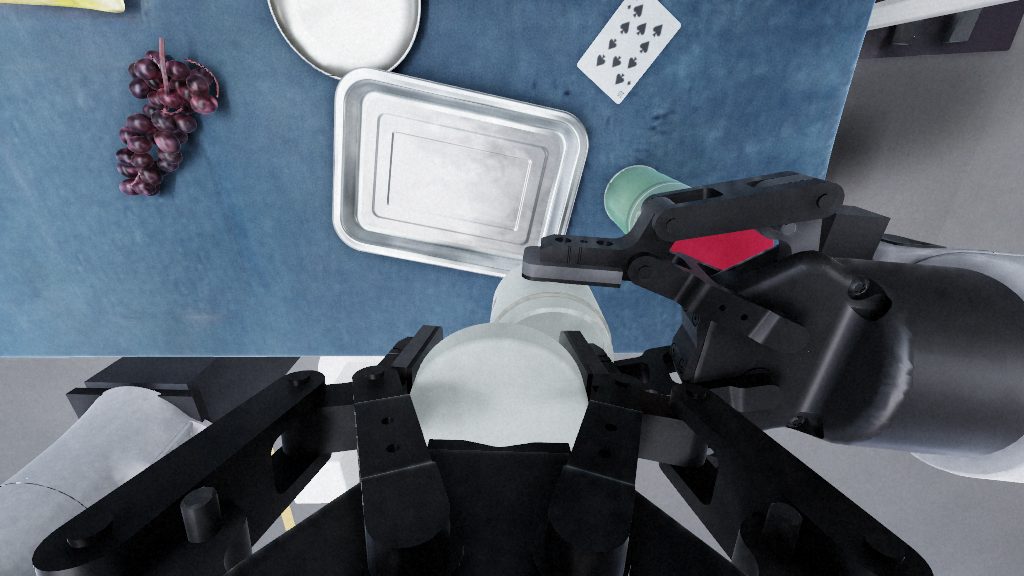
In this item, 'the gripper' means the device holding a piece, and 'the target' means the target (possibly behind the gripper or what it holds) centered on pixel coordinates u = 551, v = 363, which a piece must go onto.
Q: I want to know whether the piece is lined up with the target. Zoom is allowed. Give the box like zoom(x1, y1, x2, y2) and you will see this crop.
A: zoom(290, 190, 660, 560)
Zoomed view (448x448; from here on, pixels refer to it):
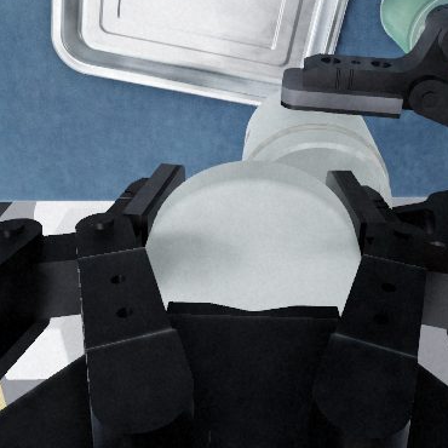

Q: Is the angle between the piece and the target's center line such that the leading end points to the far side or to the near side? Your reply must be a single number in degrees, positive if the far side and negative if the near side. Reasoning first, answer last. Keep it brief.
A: If it were straight, the piece would be seen about 40° from end-on
It's seen about 38° from end-on
Its back end leans 40 - 38 = 2° to the near side, so its leading end points to the far side
=> 2

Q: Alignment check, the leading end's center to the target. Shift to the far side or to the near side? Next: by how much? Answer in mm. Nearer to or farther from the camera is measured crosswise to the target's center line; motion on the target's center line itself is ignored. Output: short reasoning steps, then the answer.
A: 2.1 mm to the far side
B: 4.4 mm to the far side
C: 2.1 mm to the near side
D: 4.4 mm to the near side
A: Leading end at (253, 250), target at (316, 209)
Gap along the axis ≈ 19.7 mm
Pushed straight on, it lands at (255, 206)
Its miss has a component of 6.0 px to the near side
Scale that way ≈ 2.81 px/mm
Offset = 6.0 / 2.81 = 2.1 mm
=> A

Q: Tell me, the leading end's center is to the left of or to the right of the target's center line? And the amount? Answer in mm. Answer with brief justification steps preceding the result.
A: Leading end at (253, 250), target at (316, 209)
Gap along the axis ≈ 19.7 mm
Pushed straight on, it lands at (255, 206)
Its miss has a component of 60.5 px left
Scale that way ≈ 3.37 px/mm
Offset = 60.5 / 3.37 = 18.0 mm
=> 18.0 mm left

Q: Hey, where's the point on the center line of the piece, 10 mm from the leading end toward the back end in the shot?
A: (252, 276)

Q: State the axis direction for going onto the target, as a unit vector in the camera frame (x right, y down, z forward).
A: [0.00, -0.41, 0.91]

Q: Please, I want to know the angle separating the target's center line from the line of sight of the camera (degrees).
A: 35

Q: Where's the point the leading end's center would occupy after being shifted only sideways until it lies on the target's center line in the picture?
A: (322, 253)
